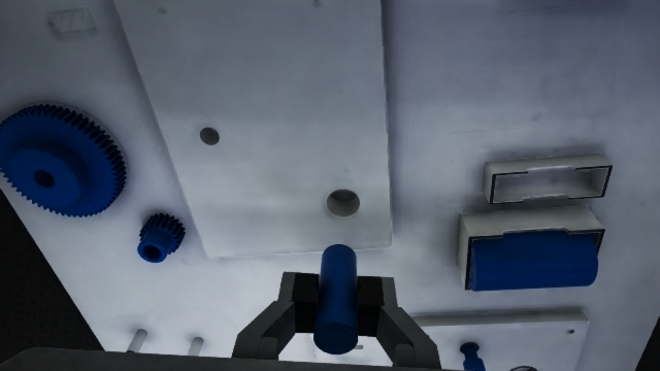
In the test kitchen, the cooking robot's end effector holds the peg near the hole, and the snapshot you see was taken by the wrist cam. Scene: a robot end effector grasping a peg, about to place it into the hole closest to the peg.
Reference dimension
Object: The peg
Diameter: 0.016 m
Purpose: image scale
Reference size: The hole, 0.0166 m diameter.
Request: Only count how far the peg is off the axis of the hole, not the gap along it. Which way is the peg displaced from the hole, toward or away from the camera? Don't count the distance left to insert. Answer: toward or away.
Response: away

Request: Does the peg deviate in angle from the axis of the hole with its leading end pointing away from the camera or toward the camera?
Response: away

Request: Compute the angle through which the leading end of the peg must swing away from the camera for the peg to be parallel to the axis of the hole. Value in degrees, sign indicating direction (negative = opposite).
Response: -6.2

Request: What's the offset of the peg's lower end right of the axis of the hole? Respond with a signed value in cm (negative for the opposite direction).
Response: -0.09

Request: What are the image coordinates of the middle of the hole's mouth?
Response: (343, 203)

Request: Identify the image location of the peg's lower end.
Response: (339, 258)

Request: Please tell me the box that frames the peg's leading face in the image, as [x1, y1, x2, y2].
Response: [321, 243, 356, 271]

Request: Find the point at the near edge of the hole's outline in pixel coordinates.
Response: (343, 189)

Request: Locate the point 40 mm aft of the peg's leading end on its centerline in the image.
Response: (336, 321)

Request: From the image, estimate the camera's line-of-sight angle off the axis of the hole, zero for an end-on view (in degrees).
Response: 35.0°

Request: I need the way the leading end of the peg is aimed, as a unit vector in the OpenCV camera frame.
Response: [0.05, -0.44, 0.90]

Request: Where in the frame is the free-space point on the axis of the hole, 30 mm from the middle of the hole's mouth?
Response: (341, 241)

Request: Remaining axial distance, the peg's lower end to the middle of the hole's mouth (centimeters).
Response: 2.99 cm

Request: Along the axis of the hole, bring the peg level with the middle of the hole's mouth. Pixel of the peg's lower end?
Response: (340, 218)
